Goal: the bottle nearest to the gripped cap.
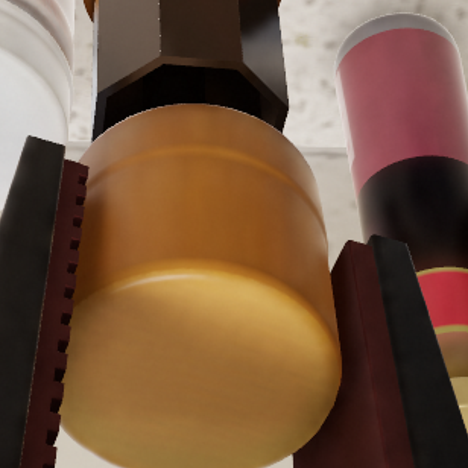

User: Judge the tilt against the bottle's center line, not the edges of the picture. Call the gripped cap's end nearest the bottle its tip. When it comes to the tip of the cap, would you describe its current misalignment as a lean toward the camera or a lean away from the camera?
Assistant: Away

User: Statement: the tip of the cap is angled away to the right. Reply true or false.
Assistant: true

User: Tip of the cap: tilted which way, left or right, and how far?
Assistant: 1.9° to the right

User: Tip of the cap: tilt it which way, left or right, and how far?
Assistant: 1.9° to the left

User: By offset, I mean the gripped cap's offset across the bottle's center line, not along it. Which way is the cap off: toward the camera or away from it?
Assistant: Toward the camera, 2.0 mm.

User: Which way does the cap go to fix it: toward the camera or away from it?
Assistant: Away from the camera, 2.0 mm.
